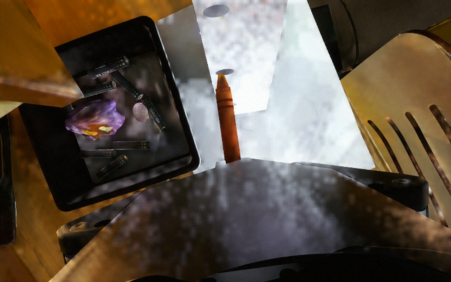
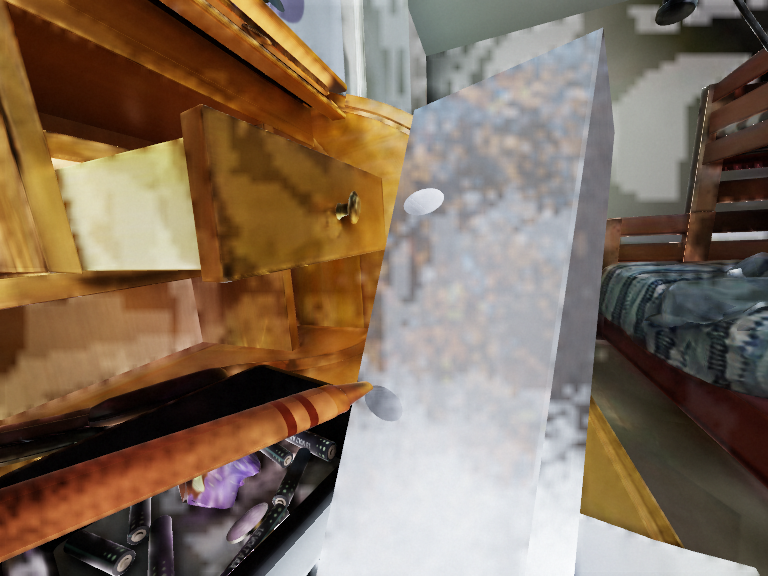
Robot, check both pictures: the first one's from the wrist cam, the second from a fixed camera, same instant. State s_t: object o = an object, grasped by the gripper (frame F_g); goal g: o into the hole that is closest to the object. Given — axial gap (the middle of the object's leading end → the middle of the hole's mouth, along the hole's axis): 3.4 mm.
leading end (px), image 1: [220, 73]
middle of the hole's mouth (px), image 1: [224, 72]
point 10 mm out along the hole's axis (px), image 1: [226, 83]
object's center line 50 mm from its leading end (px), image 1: [230, 141]
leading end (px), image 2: [368, 385]
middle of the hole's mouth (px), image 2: [382, 402]
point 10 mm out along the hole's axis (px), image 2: [355, 406]
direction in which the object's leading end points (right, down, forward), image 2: [0.70, -0.02, 0.72]
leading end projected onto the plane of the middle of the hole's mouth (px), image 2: [377, 384]
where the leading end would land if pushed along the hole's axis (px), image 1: [220, 69]
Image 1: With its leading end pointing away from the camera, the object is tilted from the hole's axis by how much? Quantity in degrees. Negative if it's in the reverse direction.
-14
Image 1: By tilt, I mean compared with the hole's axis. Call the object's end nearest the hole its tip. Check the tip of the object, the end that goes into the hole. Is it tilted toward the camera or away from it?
Toward the camera
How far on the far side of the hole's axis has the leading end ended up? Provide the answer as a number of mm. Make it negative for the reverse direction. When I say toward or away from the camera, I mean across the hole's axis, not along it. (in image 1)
-4
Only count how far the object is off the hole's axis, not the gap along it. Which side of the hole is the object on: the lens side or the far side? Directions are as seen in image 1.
the lens side
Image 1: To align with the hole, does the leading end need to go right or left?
right
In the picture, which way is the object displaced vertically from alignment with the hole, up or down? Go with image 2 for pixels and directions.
Up
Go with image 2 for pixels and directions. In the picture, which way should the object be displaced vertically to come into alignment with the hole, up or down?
Down
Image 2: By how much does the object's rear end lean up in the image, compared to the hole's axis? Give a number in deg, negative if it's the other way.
-12
